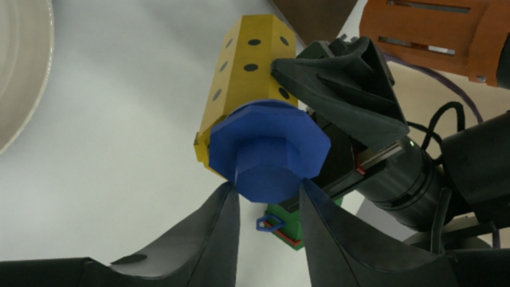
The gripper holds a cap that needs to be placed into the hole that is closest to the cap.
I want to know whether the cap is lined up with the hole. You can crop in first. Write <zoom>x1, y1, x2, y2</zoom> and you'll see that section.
<zoom>160, 20, 390, 250</zoom>
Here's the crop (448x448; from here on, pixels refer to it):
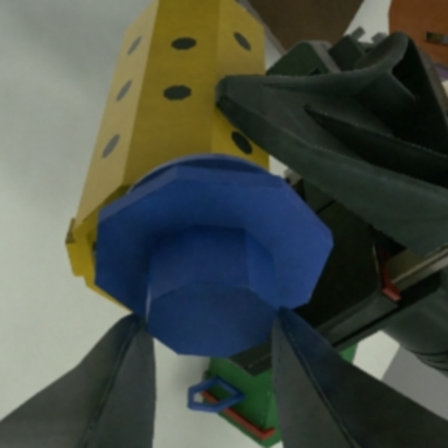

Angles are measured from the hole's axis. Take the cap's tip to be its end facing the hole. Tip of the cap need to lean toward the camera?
No

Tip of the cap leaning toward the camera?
Yes

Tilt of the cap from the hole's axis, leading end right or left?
left

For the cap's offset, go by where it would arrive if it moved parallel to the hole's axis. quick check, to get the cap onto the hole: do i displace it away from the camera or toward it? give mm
away from the camera, 18 mm

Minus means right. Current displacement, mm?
-7 mm

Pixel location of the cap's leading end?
(208, 212)

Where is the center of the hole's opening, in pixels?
(174, 259)

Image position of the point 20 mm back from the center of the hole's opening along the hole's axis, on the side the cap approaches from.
(167, 324)

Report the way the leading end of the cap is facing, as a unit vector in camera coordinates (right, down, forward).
[0.00, -0.75, 0.67]

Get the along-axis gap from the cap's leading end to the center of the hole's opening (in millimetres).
3

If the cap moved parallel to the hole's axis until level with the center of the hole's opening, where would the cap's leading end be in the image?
(208, 203)

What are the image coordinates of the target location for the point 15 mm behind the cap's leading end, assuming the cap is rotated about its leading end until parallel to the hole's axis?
(205, 261)

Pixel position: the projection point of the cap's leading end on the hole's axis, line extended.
(173, 269)
